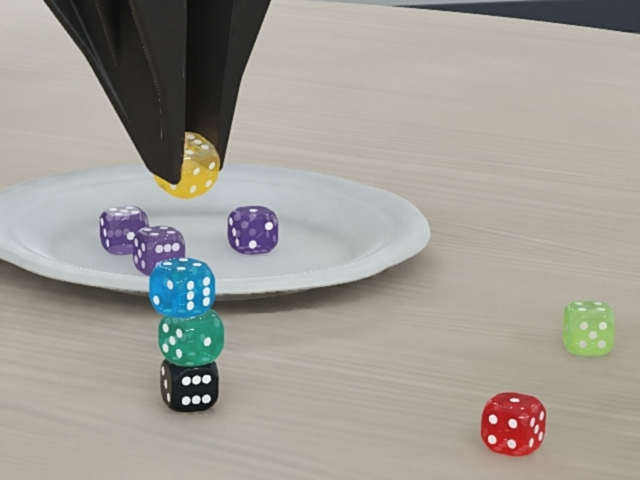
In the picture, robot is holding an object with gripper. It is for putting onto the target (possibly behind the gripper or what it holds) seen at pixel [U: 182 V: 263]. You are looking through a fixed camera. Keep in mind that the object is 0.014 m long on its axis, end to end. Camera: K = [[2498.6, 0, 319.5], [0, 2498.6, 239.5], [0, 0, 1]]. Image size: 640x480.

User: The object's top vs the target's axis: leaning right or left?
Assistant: Right
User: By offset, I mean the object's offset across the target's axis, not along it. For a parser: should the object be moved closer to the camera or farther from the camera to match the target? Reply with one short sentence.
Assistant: It should be moved closer to the camera.
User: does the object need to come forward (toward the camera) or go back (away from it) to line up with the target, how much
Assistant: forward, 10.8 mm
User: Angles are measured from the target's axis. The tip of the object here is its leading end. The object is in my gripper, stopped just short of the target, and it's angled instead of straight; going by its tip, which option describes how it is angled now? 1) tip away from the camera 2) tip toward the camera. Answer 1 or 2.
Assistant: 1
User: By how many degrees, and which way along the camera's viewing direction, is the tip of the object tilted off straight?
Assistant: 17° away from the camera
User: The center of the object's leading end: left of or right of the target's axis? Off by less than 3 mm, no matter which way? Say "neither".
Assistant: neither
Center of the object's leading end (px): (182, 186)
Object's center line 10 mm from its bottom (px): (187, 156)
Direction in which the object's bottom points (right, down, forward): [-0.19, 0.82, 0.54]
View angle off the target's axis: 73°
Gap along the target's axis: 19.8 mm
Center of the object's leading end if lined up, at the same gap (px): (183, 196)
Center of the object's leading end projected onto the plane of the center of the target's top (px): (181, 253)
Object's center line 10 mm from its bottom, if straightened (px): (182, 151)
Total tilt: 19°
